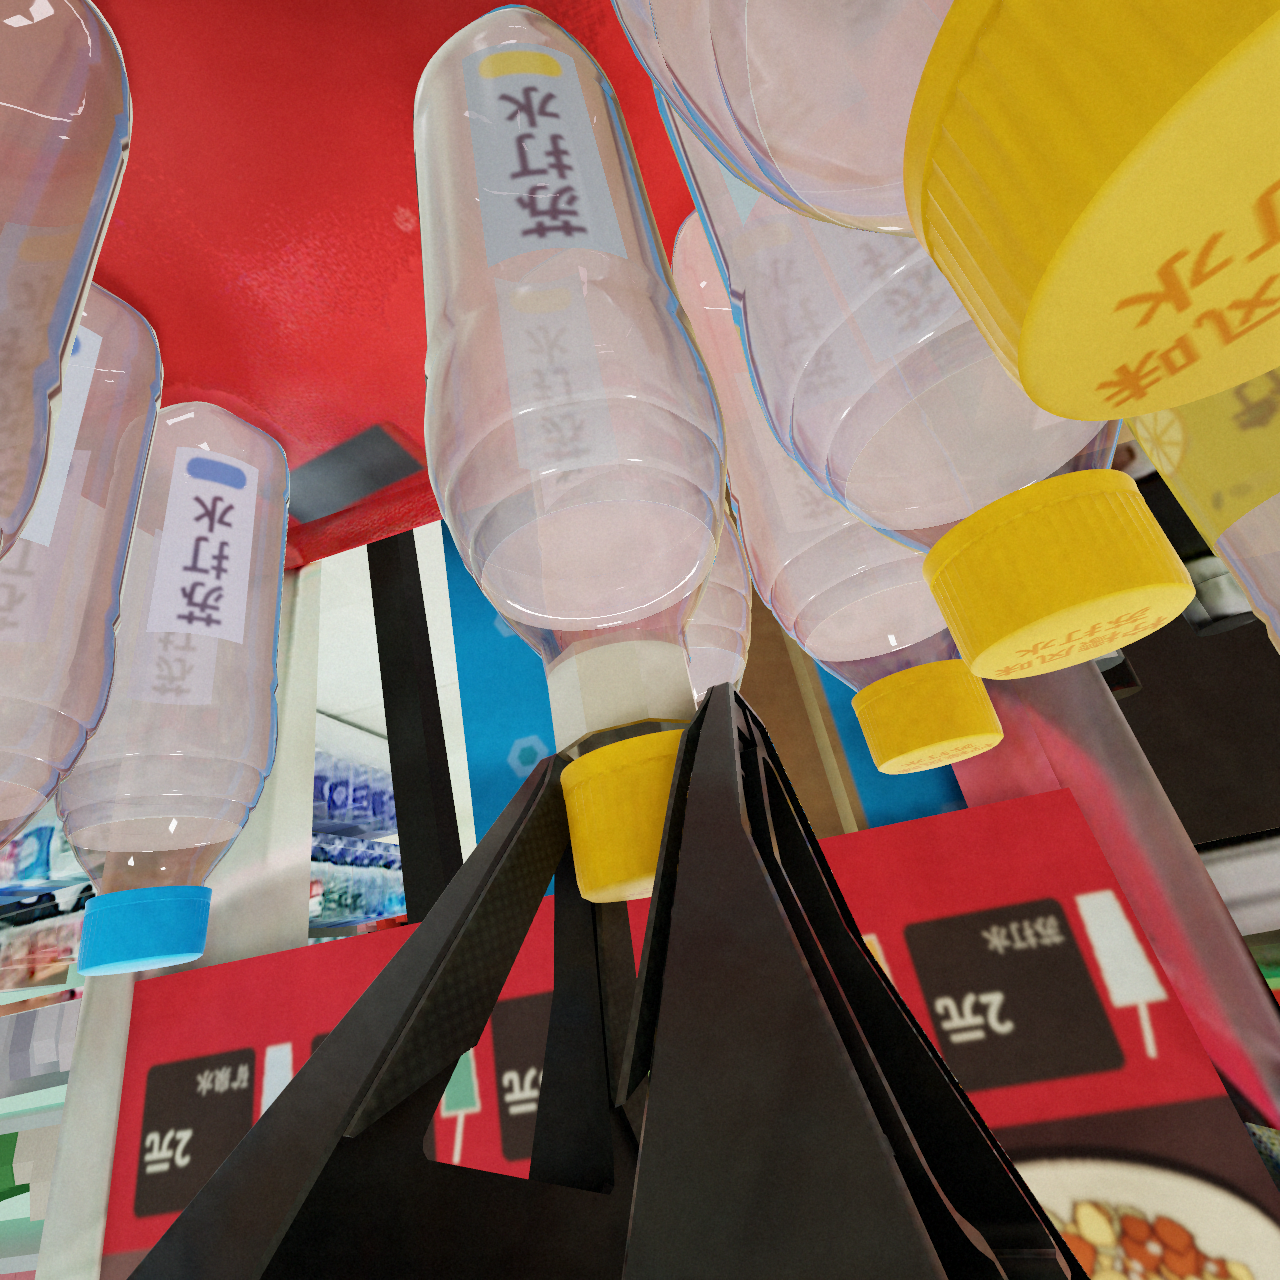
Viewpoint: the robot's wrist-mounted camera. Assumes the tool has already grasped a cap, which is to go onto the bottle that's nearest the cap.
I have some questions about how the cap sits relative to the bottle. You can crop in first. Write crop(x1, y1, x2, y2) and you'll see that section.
crop(500, 640, 830, 970)
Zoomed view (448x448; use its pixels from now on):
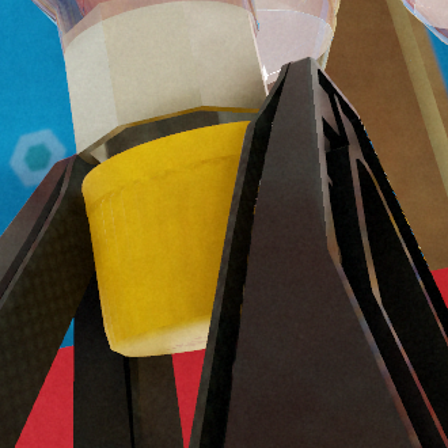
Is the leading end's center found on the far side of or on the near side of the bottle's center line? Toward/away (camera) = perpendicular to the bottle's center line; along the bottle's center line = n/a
near side
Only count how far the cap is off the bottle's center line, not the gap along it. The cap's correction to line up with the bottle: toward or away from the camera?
Away
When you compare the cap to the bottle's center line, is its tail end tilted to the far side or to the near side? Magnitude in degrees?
near side, 1°
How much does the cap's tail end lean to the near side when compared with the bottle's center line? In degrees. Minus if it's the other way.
1
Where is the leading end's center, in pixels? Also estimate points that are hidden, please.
(211, 166)
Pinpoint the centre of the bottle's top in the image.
(180, 142)
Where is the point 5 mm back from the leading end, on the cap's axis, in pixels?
(219, 207)
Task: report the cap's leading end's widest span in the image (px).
262 px
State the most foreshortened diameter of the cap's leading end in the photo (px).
70 px
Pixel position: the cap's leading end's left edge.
(83, 191)
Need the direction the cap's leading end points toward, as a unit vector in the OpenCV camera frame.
[-0.18, -0.88, 0.44]
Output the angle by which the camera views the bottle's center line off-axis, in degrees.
74°
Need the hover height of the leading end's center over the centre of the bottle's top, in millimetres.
4.4 mm
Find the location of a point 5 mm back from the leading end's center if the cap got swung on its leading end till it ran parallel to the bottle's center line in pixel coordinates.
(219, 207)
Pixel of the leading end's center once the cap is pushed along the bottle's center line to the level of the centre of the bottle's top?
(204, 131)
